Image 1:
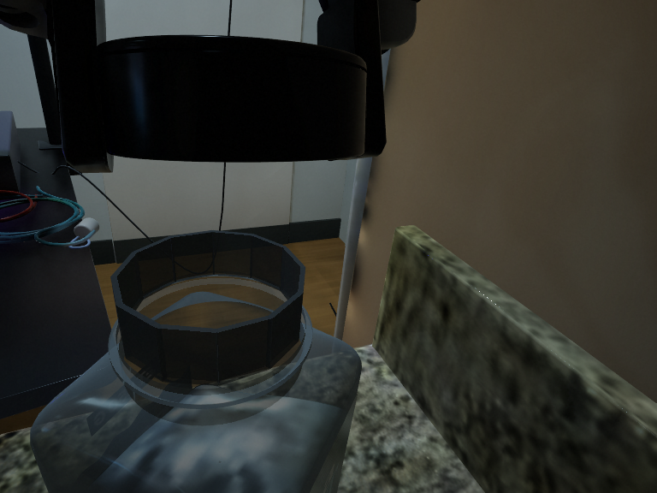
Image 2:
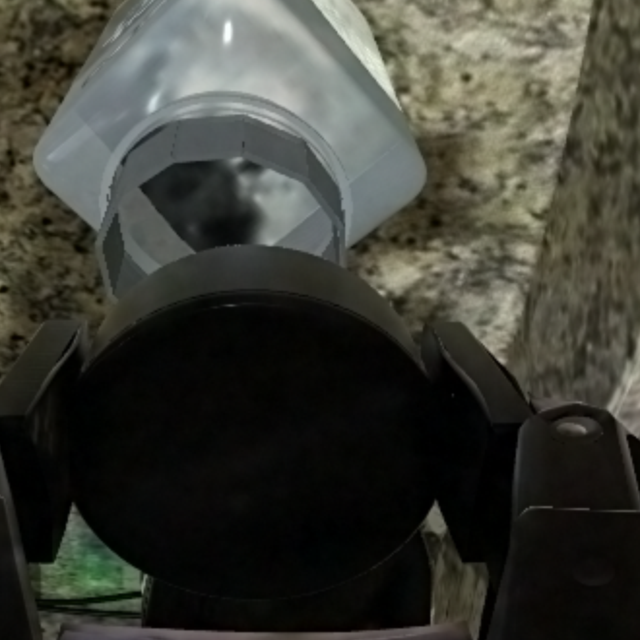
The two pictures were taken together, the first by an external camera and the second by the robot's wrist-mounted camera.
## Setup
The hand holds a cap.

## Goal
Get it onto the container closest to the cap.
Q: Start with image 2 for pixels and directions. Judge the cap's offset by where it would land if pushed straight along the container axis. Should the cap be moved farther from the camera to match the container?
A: No
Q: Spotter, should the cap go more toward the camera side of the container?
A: Yes
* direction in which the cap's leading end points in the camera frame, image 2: [0.01, -0.35, 0.94]
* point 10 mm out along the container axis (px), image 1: (213, 238)
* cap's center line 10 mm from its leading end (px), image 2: (254, 439)
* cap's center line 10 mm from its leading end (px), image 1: (240, 104)
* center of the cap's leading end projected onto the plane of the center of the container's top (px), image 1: (242, 274)
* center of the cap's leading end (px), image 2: (254, 402)
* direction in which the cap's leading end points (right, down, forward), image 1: [-0.02, 0.96, 0.29]
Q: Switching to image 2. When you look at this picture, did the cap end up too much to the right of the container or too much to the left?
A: right
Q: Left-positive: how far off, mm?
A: -6.6 mm
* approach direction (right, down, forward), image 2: [0.02, -0.54, 0.84]
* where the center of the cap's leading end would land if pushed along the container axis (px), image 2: (255, 279)
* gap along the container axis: 33.3 mm
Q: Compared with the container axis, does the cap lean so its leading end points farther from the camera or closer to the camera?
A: farther
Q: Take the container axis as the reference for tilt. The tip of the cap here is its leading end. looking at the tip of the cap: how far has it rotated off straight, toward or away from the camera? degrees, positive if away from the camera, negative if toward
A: +12°
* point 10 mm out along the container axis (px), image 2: (219, 296)
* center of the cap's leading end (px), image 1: (242, 151)
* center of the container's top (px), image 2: (222, 264)
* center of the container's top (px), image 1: (214, 271)
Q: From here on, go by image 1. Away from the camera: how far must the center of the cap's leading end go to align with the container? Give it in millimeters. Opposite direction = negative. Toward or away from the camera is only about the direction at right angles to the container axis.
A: +1.9
